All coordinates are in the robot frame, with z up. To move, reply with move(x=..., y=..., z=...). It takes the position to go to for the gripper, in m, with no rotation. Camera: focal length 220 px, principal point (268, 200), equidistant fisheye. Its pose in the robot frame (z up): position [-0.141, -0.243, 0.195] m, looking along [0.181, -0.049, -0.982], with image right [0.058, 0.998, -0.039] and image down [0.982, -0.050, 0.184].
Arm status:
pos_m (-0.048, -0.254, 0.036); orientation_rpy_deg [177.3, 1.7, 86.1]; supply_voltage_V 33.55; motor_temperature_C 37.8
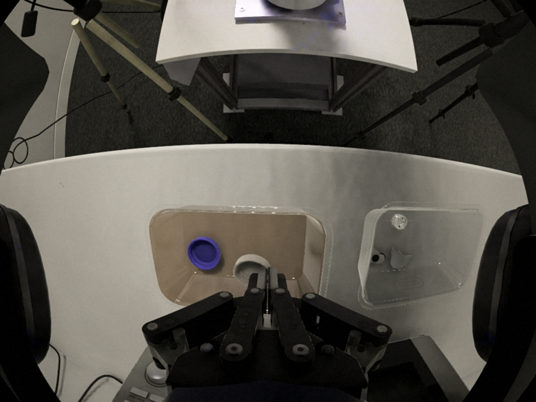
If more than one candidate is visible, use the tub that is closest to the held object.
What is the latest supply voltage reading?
33.55 V
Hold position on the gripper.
move(x=-0.048, y=-0.254, z=0.036)
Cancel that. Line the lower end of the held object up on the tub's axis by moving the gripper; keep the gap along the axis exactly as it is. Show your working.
Now at (-0.048, -0.254, 0.036)
Move by (0.003, -0.020, 0.000)
x: -0.048 + 0.003 = -0.045
y: -0.254 - 0.020 = -0.274
z: 0.036 + 0.000 = 0.036
So: move(x=-0.045, y=-0.274, z=0.036)
